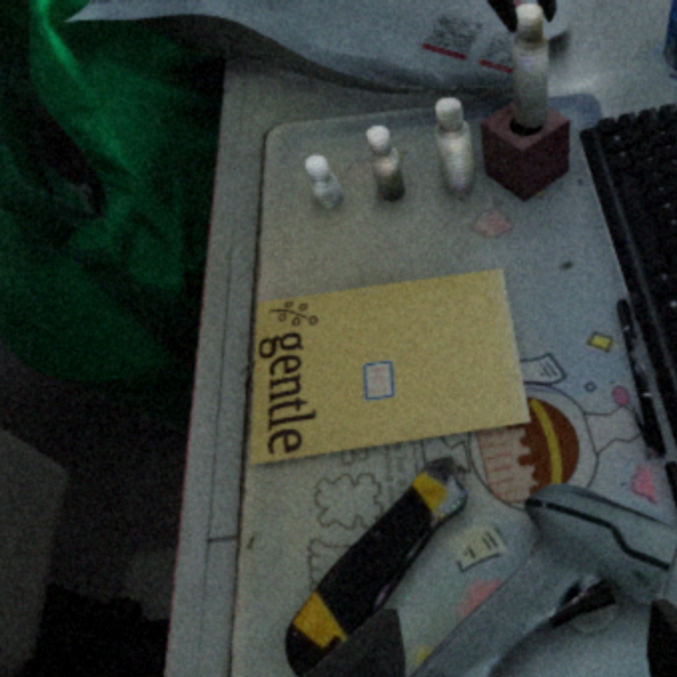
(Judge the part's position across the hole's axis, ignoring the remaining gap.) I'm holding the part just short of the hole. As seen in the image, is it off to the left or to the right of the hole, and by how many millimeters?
To the right, 4.9 mm
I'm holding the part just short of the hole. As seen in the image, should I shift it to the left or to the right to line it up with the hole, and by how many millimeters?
To the left, 4.9 mm
